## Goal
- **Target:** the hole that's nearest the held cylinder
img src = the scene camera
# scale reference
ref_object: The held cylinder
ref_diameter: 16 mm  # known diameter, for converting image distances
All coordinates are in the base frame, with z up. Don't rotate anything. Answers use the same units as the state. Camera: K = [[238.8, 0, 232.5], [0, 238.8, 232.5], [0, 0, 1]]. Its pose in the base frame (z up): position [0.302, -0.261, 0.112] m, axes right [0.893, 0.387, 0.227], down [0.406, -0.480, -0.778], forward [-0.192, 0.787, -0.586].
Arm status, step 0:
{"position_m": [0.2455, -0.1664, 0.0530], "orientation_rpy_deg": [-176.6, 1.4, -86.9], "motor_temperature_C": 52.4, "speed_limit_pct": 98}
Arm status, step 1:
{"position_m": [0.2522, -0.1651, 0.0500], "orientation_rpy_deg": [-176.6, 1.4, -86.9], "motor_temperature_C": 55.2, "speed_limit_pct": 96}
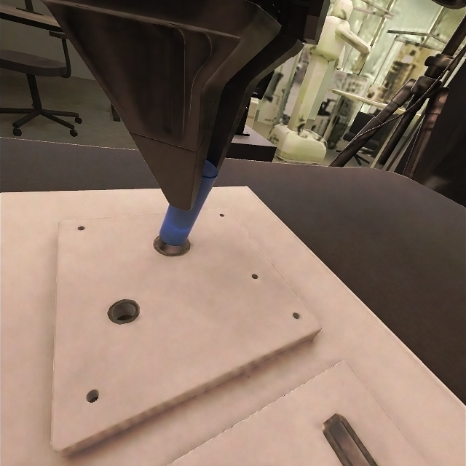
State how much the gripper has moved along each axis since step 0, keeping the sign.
[0.0067, 0.0013, -0.0030]
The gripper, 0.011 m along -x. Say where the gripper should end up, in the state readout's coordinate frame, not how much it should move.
[0.2412, -0.1651, 0.0500]
